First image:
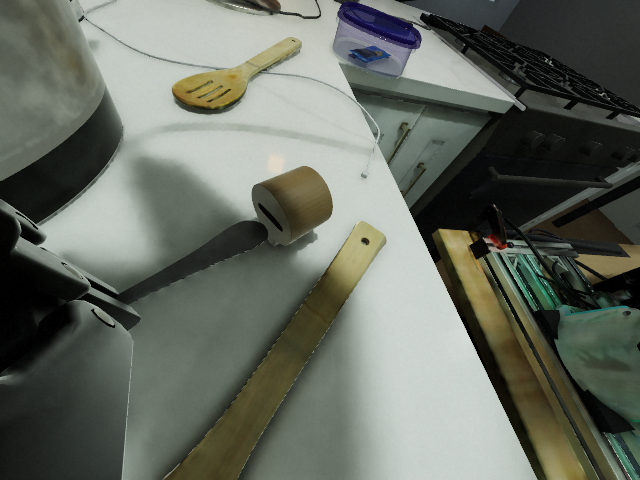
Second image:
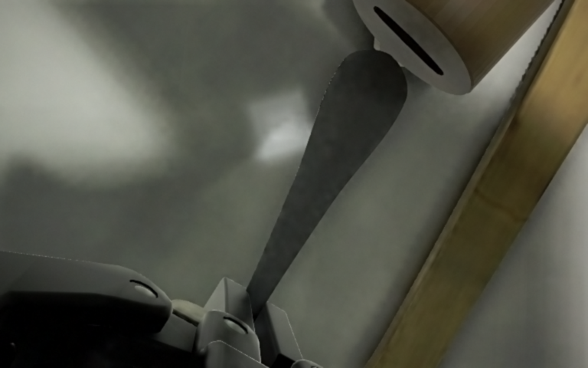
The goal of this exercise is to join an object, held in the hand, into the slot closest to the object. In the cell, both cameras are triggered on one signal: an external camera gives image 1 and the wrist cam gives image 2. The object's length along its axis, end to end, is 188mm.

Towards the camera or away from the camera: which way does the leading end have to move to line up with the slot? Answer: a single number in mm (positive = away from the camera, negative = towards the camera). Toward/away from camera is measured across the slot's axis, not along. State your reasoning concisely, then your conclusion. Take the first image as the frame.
The first image: leading end at (263, 225), slot at (270, 216)
The second image: leading end at (388, 55), slot at (409, 41)
Let g be the gap along the axis, d the offset away from the first image's camera, and s the offset downward in the first image
s ≈ 3.0 mm
In the first image it looks 7.0 mm out along the axis: 0.93 g + 0.38 d = 7.0
In the second image it looks -1.6 mm across the axis (right is positive): -0.64 d + 0.77 s = -1.6
Solving: g = 5.0 mm, d = 6.1 mm
So: -6.1
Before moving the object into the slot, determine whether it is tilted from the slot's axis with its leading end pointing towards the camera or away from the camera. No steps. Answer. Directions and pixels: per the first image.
away
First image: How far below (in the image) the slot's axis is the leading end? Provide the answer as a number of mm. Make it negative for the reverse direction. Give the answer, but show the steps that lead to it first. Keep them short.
Leading end at (263, 225), slot at (270, 216)
Gap along the axis ≈ 5.1 mm
Pushed straight in, it lands at (269, 222)
Its miss has a component of 4.4 px down in the image
Scale that way ≈ 1.5 px/mm
Offset = 4.4 / 1.5 = 2.9 mm
So: 2.9
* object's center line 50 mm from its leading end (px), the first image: (193, 263)
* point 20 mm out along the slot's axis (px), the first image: (243, 230)
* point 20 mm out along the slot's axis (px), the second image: (360, 93)
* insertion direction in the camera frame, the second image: [0.68, -0.73, 0.00]
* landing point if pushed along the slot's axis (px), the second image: (400, 42)
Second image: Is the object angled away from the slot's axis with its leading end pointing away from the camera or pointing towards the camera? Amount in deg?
away, 14 degrees
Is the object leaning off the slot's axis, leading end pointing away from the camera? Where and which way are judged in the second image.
yes
